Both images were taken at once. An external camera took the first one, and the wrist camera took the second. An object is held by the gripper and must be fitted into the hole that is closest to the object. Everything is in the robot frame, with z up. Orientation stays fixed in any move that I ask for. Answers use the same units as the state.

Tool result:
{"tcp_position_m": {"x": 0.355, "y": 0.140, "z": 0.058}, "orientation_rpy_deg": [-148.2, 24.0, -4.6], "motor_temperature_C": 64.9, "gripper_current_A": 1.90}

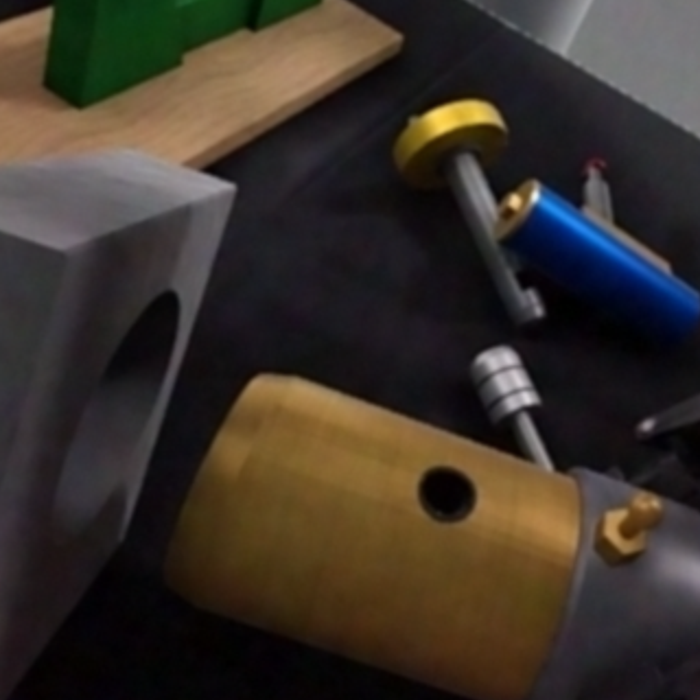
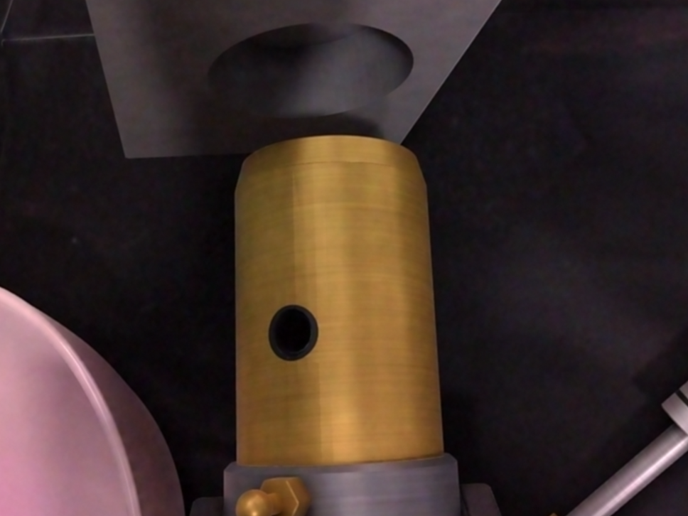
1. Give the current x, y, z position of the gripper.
{"x": 0.355, "y": 0.140, "z": 0.058}
